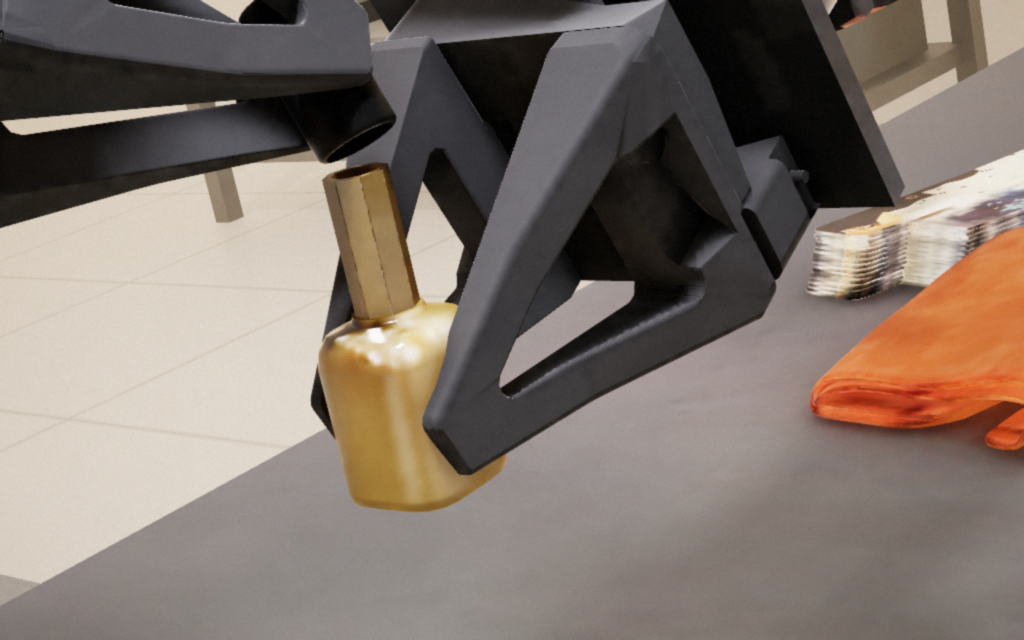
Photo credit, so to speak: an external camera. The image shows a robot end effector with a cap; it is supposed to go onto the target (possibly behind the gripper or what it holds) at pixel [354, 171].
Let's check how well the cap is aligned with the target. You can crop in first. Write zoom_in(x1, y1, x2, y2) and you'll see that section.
zoom_in(280, 50, 440, 210)
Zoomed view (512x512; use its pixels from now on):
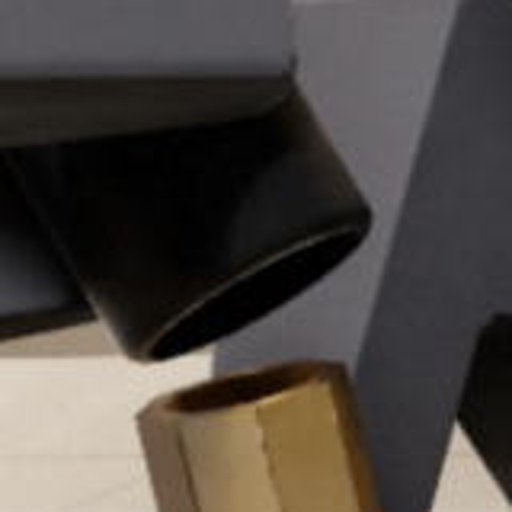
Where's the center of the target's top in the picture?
(239, 388)
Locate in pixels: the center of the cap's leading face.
(255, 296)
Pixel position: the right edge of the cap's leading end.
(380, 225)
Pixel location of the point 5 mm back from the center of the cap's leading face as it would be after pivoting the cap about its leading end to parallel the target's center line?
(234, 207)
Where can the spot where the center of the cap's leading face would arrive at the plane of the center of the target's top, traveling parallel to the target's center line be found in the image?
(274, 379)
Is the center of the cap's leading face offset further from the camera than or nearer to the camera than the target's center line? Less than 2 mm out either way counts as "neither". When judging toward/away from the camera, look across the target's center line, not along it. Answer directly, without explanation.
neither
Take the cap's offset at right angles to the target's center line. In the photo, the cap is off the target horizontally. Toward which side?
The right side
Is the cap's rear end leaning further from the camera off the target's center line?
Yes
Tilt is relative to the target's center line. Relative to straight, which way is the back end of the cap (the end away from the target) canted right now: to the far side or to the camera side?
Far side
